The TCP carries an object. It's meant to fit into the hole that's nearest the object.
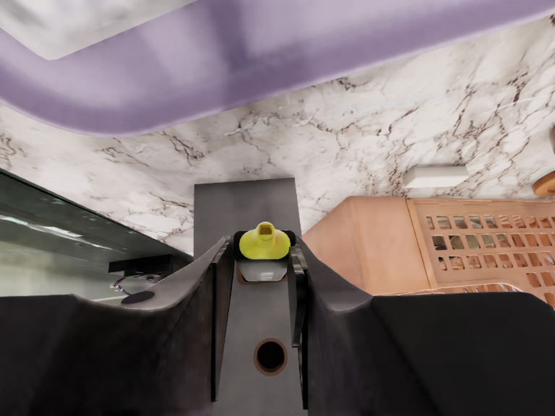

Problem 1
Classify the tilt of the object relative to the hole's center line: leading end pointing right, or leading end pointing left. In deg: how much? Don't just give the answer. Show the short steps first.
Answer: Leading end at (263, 272)
50 mm back along its center line: (264, 256)
If it were straight, that would be at (261, 256)
The difference has a component of 2.4 px right
At about 1.96 px/mm, that's 2.4 / 1.96 = 1.2 mm
Its tail end leans asin(1.2 / 50) = 1° that way, so its leading end points left
So: 1° left
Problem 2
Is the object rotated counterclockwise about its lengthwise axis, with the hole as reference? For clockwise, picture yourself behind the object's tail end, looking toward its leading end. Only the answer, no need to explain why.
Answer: No
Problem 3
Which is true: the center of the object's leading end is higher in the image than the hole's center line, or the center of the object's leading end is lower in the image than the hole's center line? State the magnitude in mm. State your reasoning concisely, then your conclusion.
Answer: Leading end at (263, 272), hole at (263, 267)
Gap along the axis ≈ 1.6 mm
Pushed straight in, it lands at (263, 272)
Its miss has a component of 5.0 px down in the image
Scale that way ≈ 1.49 px/mm
Offset = 5.0 / 1.49 = 3.4 mm
So: 3.4 mm lower
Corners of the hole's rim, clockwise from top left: (240, 256), (284, 253), (287, 278), (242, 282)
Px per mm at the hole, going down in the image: 1.5
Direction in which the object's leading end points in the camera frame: [-0.05, 0.37, 0.93]
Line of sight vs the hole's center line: 10°
